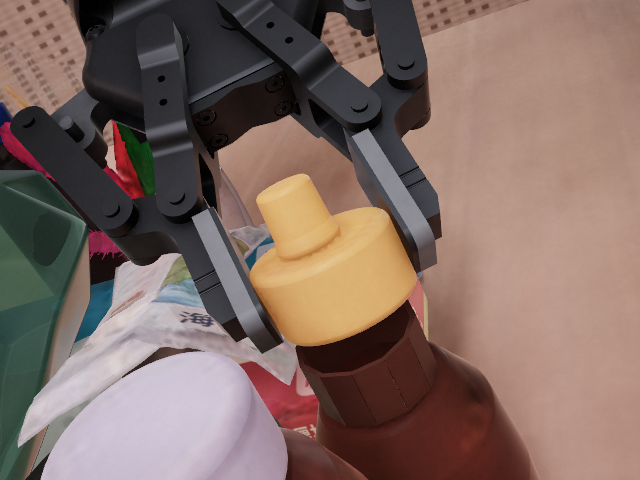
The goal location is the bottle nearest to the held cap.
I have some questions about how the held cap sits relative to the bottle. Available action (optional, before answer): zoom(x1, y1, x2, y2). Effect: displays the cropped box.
zoom(170, 140, 470, 440)
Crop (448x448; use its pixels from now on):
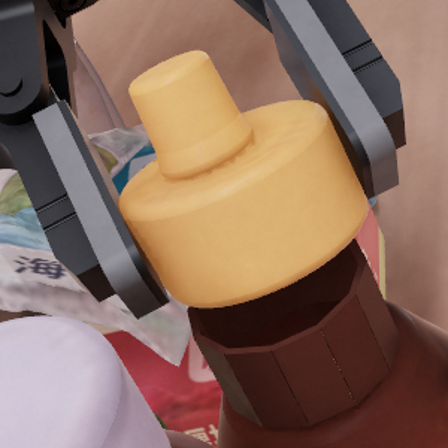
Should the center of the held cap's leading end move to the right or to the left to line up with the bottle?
left
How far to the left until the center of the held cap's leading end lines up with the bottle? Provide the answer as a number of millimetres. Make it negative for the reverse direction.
2.1
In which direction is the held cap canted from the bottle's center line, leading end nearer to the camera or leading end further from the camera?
nearer
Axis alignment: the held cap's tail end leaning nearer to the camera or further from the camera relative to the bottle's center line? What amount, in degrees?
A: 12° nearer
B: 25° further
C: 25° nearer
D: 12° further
D
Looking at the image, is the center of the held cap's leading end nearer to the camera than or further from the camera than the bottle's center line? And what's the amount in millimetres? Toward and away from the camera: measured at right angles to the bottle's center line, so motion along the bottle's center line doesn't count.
further, 2.7 mm
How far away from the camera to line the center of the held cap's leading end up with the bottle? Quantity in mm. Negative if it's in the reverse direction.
-2.7
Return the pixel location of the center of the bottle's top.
(274, 285)
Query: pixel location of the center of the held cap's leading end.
(270, 249)
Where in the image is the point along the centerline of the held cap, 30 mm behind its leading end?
(200, 105)
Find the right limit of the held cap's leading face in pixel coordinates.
(367, 201)
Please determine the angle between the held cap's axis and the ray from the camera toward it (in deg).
69°
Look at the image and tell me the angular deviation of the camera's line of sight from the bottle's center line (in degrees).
55°
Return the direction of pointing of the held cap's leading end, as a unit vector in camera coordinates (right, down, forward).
[0.42, 0.87, 0.26]
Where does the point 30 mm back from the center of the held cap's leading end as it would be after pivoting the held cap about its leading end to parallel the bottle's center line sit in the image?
(205, 116)
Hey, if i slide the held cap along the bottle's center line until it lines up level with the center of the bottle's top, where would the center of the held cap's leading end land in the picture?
(281, 272)
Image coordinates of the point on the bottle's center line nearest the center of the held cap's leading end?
(263, 261)
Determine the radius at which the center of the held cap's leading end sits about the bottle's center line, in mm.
3.5 mm
